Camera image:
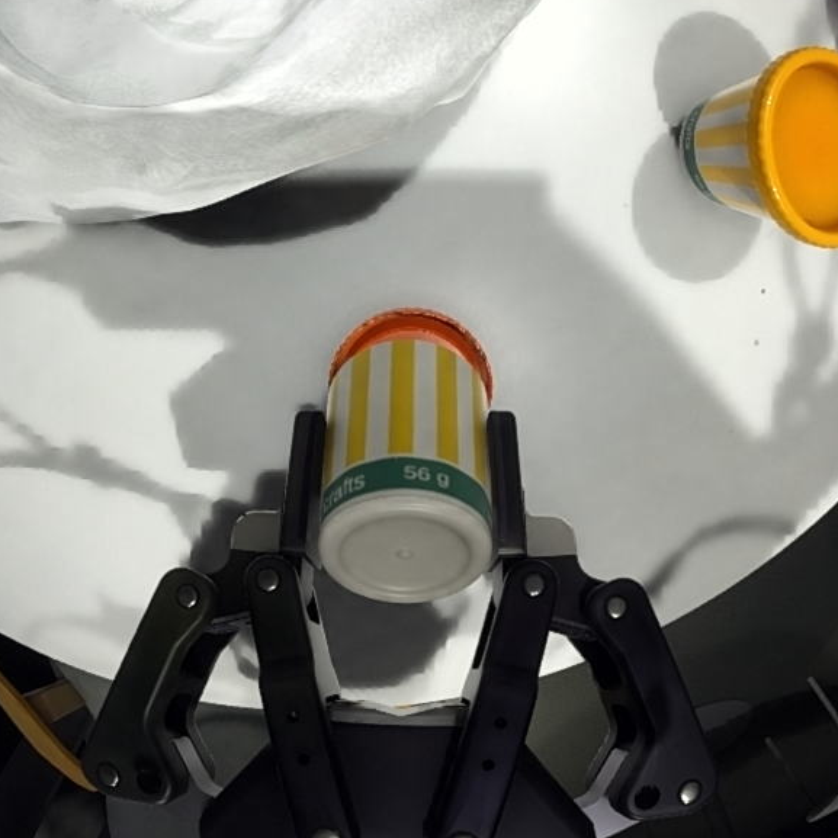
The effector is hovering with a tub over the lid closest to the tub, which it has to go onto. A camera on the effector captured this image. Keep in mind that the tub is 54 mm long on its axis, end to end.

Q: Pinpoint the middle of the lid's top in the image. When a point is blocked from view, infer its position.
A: (410, 392)
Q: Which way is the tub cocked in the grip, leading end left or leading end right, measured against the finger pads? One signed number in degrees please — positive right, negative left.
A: -1
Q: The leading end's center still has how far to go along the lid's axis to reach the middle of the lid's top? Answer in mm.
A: 11.4 mm
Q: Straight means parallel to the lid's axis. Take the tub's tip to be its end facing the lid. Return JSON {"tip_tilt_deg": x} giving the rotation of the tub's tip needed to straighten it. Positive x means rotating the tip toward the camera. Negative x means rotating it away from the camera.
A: {"tip_tilt_deg": -13}
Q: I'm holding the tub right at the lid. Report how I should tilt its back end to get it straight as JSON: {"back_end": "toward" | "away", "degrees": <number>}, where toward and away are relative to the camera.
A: {"back_end": "toward", "degrees": 13}
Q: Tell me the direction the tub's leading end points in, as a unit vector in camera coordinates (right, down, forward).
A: [0.01, -0.48, 0.87]
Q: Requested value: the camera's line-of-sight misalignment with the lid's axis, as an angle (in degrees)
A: 23°
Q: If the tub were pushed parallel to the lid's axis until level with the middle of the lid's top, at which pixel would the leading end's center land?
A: (407, 393)
